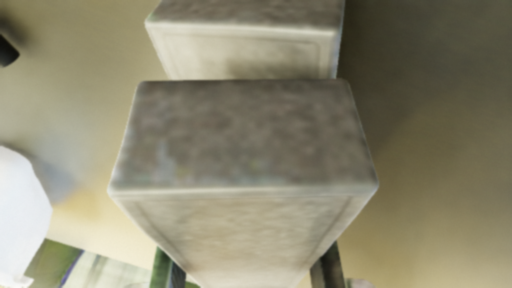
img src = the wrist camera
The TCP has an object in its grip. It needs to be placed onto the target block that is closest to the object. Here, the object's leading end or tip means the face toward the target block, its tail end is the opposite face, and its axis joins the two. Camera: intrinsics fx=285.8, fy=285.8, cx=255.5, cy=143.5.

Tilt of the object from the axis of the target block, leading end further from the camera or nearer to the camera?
further

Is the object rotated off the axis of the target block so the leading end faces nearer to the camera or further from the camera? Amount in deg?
2° further

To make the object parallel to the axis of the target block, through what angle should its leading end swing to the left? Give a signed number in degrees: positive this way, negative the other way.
-15

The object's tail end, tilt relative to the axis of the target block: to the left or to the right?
right

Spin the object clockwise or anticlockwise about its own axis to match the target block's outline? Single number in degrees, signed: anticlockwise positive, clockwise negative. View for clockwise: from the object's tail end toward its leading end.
7

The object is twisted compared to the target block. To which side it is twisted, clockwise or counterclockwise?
Clockwise

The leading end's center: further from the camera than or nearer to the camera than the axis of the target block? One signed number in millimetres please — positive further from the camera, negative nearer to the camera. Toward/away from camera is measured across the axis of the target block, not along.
7.2

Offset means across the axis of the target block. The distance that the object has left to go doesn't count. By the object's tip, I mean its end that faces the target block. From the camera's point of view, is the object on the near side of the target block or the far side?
The far side.

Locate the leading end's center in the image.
(247, 190)

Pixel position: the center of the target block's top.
(258, 163)

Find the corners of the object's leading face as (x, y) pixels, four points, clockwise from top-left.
(136, 76), (348, 74), (289, 234), (206, 236)

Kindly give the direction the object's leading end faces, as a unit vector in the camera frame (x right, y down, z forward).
[-0.03, -0.83, 0.56]

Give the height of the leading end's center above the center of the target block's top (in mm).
9.9

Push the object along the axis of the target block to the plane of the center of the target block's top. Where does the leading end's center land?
(252, 170)

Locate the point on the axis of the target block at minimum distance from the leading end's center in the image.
(252, 184)

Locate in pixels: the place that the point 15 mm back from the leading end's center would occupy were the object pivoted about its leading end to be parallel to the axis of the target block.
(237, 225)
